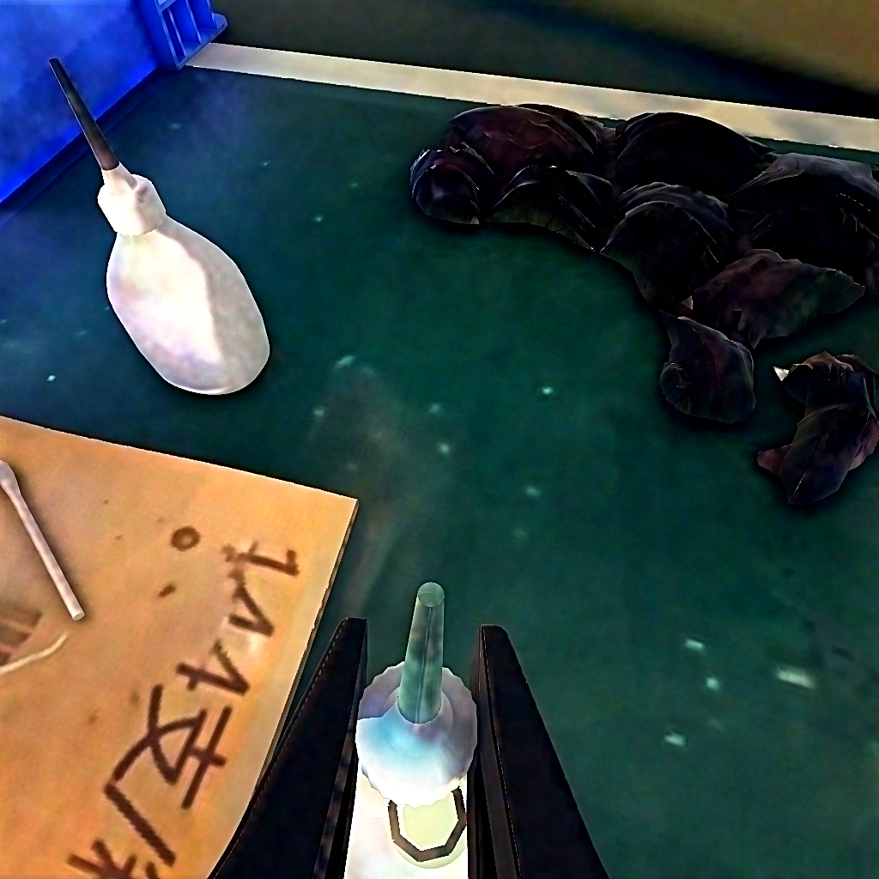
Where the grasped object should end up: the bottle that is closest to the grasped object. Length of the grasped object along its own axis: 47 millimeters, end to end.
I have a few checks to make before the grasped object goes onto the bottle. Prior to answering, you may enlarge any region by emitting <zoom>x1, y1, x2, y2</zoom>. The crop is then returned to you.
<zoom>270, 559, 590, 879</zoom>
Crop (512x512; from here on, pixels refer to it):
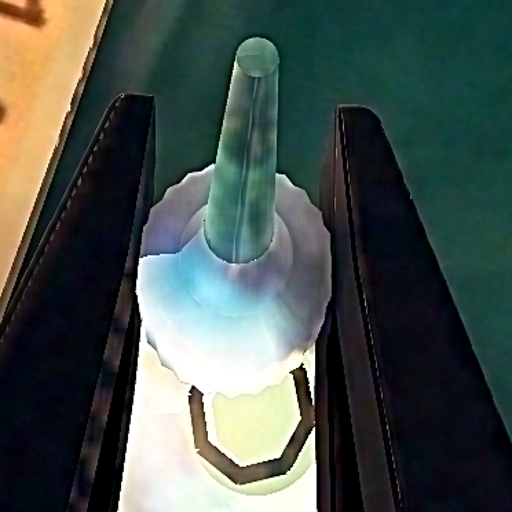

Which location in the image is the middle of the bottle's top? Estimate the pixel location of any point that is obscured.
(251, 408)

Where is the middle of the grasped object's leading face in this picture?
(232, 292)

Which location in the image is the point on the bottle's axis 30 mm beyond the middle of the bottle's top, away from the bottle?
(221, 391)

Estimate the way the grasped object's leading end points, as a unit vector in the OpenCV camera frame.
[-0.06, 0.63, 0.77]

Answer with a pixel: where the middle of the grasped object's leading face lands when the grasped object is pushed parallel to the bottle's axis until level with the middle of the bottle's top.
(244, 312)

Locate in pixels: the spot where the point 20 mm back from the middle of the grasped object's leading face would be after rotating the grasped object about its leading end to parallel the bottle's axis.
(207, 253)

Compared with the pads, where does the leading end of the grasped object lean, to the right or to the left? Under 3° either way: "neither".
neither

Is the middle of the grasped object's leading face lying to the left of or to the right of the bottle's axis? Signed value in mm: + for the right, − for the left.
-0.8

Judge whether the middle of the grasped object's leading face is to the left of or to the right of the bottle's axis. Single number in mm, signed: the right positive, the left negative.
-0.8

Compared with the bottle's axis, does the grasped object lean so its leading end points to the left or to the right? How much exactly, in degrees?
6° left

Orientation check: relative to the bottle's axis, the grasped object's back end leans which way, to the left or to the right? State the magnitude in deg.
6° right

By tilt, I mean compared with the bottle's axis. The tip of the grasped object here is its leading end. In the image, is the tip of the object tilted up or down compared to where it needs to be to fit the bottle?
down

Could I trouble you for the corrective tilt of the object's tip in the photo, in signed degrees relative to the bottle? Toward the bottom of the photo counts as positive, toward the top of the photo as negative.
-7°

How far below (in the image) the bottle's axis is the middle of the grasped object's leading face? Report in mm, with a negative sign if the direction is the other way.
-8.2
